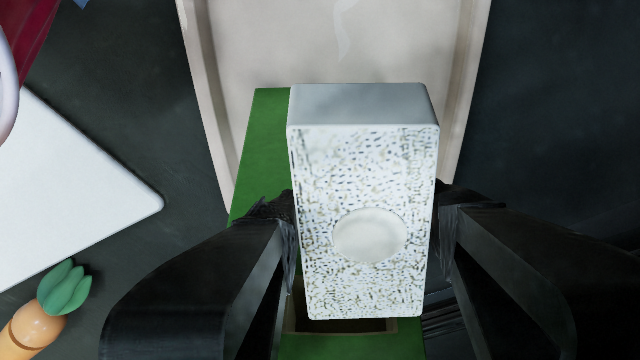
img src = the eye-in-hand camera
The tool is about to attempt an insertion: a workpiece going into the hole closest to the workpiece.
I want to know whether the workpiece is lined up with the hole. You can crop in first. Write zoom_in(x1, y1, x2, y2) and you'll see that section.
zoom_in(200, 10, 550, 360)
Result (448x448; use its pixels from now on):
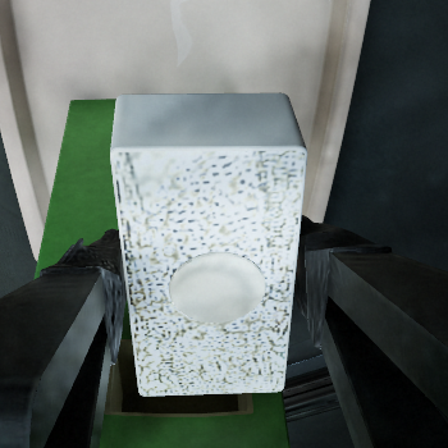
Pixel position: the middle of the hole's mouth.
(177, 375)
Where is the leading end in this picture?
(208, 360)
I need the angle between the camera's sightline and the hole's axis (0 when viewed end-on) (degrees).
32
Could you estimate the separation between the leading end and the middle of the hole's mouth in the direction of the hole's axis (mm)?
13
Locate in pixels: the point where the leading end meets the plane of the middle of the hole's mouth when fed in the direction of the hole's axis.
(208, 387)
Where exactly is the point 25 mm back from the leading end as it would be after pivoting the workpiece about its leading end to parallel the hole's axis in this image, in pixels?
(209, 300)
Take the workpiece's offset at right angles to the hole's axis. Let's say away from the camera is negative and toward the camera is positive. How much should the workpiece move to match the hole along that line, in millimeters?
-4 mm
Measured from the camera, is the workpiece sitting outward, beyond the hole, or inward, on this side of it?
Inward
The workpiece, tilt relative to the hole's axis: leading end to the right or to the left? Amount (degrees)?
1 degree right
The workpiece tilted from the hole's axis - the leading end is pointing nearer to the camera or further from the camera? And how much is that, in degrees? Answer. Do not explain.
6 degrees nearer
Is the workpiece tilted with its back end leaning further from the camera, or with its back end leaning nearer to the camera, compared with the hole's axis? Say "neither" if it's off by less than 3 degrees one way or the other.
further
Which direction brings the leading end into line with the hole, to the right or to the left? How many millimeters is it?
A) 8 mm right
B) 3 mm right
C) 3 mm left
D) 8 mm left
D
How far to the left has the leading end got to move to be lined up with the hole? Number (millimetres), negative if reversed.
8
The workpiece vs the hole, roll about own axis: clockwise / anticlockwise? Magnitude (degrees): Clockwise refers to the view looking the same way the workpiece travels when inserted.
1 degree anticlockwise
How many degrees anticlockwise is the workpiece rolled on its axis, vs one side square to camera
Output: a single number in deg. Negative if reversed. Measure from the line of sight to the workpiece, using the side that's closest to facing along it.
3
